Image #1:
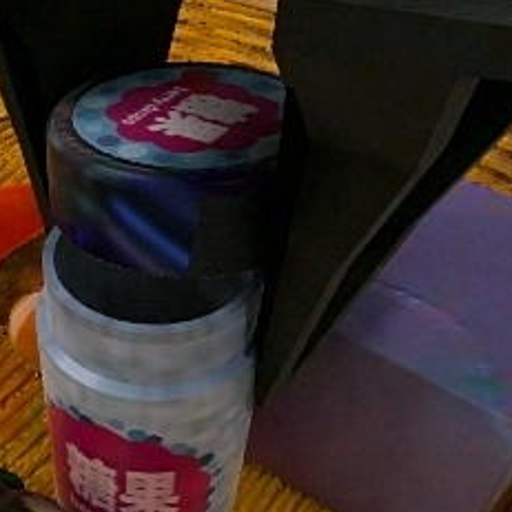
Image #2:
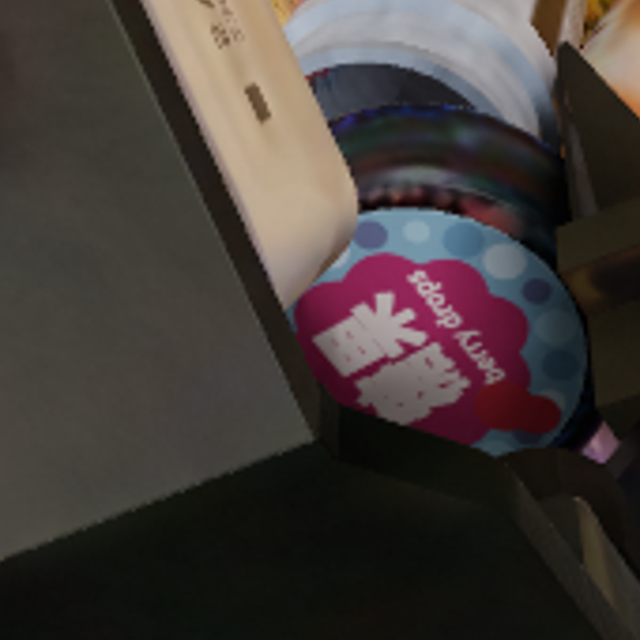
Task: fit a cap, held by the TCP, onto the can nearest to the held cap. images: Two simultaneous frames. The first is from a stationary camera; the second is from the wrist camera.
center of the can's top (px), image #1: [152, 253]
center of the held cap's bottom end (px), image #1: [184, 200]
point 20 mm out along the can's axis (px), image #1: [156, 159]
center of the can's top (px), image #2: [378, 189]
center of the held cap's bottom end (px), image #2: [423, 273]
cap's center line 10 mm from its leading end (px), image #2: [418, 319]
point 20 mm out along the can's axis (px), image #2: [343, 270]
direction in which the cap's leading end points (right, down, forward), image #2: [0.09, -0.39, 0.92]
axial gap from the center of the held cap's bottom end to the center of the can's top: 4.6 mm
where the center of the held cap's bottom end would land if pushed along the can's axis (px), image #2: [429, 254]
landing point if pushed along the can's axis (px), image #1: [183, 220]
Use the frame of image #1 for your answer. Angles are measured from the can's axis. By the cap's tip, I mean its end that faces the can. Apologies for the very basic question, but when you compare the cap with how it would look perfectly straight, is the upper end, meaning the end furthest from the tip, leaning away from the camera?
Yes
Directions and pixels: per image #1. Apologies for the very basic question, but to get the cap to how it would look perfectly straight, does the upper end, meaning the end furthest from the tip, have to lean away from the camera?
No
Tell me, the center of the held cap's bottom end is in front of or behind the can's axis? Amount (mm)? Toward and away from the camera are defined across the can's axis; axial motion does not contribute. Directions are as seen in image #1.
9.9 mm behind
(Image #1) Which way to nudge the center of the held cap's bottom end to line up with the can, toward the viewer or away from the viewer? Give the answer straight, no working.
toward
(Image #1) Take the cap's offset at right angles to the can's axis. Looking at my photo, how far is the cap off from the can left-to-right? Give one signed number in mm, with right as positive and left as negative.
+5.3 mm
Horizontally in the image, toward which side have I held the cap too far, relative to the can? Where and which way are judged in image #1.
The right.
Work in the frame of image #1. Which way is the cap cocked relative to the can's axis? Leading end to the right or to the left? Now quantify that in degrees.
0.7° right
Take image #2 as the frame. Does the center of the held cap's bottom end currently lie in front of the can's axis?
no
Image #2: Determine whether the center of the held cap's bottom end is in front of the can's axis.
no
